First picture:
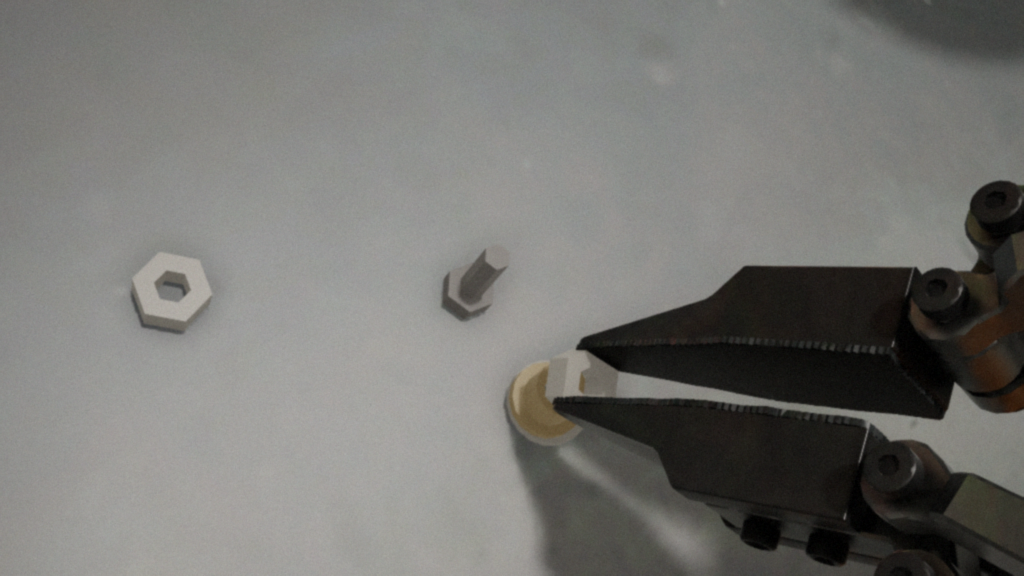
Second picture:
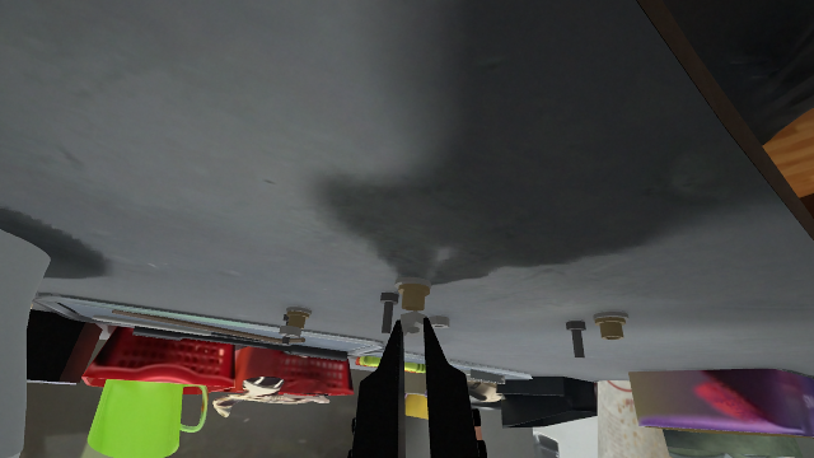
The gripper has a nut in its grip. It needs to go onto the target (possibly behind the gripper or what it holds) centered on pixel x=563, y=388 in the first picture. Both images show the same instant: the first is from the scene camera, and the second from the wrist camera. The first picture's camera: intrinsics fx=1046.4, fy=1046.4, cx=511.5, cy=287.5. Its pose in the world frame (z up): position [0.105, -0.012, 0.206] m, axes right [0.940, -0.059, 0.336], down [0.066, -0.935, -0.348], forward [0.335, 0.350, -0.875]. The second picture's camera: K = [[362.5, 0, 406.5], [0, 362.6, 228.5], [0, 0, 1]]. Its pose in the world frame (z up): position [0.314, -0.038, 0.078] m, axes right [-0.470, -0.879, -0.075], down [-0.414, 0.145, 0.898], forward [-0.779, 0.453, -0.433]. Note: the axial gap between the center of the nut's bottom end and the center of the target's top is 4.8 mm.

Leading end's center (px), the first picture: (573, 383)
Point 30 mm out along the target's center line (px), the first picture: (637, 336)
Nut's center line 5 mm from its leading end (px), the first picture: (591, 383)
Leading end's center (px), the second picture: (412, 319)
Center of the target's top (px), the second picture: (412, 308)
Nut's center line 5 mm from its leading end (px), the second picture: (413, 330)
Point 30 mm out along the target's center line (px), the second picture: (407, 383)
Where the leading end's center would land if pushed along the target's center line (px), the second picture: (413, 308)
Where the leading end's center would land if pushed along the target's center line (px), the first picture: (562, 390)
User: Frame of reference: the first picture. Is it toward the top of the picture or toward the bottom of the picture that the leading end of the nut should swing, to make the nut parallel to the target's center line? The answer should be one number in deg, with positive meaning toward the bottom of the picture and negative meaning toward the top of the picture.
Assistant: 13
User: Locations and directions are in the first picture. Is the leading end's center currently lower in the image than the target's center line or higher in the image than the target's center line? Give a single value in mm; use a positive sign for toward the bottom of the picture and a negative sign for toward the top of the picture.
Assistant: 0
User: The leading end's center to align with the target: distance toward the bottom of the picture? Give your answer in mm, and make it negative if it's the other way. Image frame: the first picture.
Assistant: 0
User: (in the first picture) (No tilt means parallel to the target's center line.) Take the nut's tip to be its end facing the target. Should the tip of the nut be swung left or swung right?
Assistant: It should be swung right.
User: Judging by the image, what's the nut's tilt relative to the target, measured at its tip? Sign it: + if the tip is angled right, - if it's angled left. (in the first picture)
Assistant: -16°
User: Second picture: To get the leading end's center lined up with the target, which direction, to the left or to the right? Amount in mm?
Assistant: 0 mm
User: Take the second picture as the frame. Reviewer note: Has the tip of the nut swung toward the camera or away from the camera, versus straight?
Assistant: The tip has swung 21° away from the camera.
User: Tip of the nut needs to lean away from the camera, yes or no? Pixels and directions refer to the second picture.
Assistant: No
